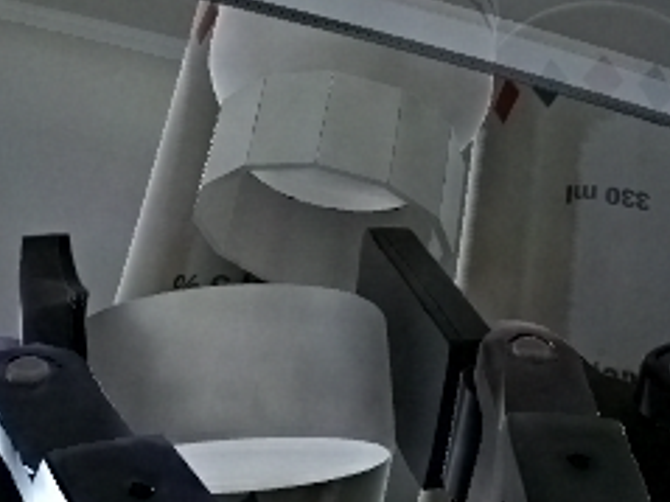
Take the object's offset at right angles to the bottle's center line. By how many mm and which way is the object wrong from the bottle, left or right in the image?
10 mm left
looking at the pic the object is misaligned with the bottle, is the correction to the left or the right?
to the right
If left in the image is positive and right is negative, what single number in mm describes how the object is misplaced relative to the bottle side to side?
+10 mm
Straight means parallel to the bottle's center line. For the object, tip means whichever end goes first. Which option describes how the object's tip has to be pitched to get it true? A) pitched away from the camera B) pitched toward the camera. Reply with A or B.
A
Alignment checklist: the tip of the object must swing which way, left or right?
right
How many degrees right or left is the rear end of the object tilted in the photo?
17° right.
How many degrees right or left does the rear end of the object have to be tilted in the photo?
17° left.
